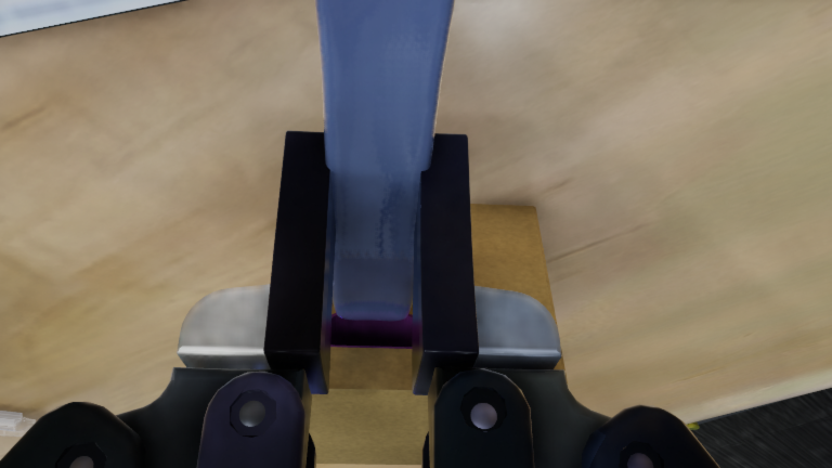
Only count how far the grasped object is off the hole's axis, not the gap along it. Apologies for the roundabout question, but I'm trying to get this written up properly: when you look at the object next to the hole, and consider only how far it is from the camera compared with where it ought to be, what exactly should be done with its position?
Move it closer to the camera

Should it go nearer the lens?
Yes

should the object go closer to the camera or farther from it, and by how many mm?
closer to the camera, 2 mm

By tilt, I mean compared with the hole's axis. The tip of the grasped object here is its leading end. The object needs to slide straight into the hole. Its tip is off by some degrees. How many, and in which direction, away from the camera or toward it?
13.7 degrees, away from the camera.
